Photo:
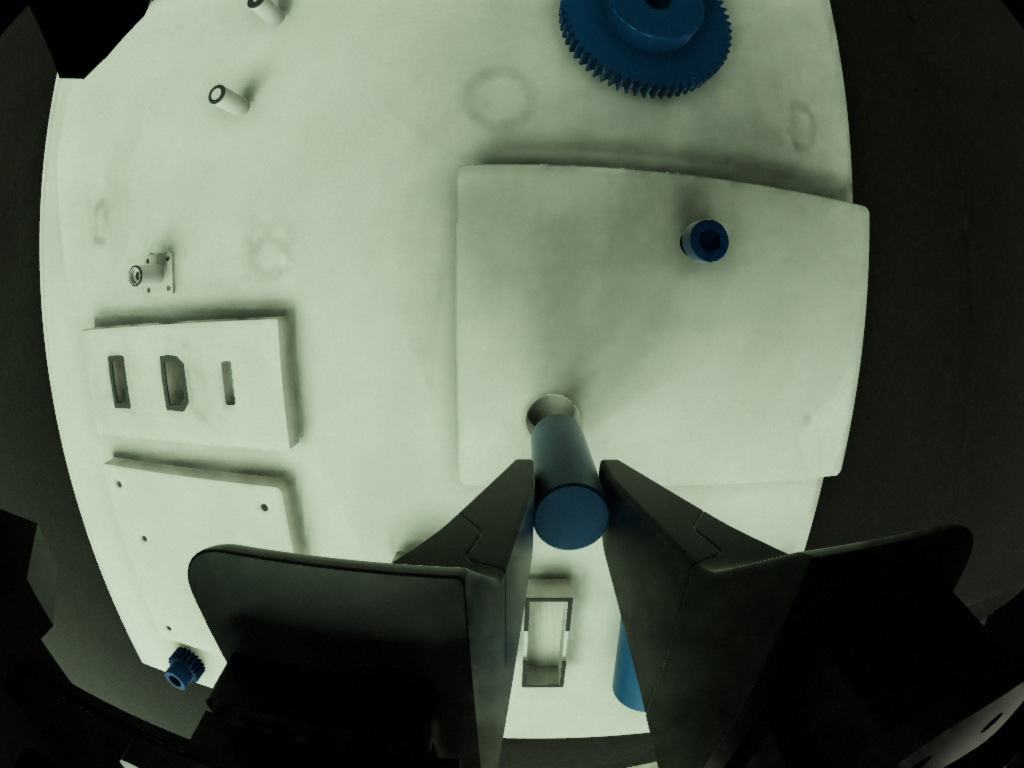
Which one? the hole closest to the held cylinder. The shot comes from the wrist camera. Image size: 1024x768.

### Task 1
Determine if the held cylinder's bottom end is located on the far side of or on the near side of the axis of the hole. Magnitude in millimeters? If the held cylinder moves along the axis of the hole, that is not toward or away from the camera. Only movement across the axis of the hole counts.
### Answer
far side, 1.8 mm
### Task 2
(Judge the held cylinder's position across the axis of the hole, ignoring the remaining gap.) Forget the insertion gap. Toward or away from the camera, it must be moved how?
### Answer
Toward the camera
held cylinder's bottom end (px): (557, 438)
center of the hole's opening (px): (552, 420)
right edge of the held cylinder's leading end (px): (583, 433)
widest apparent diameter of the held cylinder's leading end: 53 px
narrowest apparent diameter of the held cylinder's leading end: 49 px
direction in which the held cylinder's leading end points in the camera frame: [0.03, -0.22, 0.97]
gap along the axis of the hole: 13.3 mm
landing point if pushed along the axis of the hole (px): (554, 425)
